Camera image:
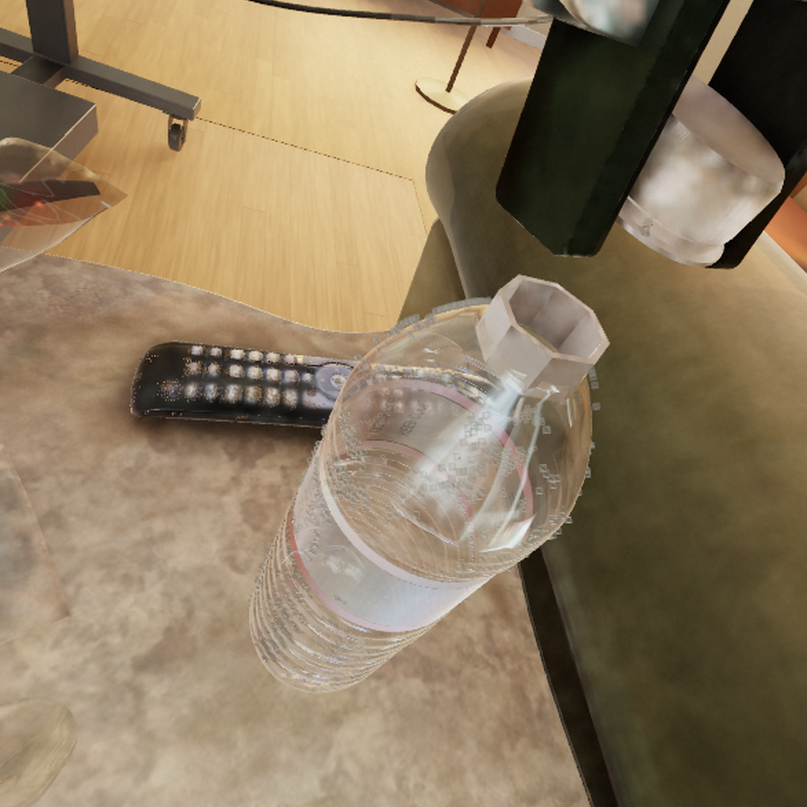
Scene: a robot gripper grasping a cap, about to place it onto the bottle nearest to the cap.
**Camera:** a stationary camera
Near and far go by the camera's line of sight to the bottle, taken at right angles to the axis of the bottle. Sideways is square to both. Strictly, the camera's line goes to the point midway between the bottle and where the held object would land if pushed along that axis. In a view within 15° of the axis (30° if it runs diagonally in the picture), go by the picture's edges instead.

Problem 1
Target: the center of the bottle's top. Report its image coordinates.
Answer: (554, 317)
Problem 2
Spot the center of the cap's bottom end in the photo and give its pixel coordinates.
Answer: (646, 197)
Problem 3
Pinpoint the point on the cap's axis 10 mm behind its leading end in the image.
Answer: (696, 144)
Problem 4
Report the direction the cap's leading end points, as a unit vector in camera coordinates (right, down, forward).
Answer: [-0.42, 0.51, 0.75]
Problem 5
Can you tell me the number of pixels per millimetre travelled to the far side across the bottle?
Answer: 2.6
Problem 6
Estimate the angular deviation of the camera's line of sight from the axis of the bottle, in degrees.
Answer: 60°
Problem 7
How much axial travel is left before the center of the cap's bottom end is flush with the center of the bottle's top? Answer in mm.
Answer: 27.1 mm
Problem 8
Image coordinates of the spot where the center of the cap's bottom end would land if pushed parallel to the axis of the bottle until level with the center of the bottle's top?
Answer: (555, 315)
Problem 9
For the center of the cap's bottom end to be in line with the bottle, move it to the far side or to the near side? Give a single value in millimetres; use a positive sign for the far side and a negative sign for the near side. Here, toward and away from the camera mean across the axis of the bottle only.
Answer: -0.7
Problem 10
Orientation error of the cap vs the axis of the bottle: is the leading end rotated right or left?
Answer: left
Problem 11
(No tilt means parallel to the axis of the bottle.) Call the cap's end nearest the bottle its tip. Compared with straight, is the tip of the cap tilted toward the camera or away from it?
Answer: The tip is tilted 4° away from the camera.
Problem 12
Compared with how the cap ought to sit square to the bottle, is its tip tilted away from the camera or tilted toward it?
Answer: Away from the camera
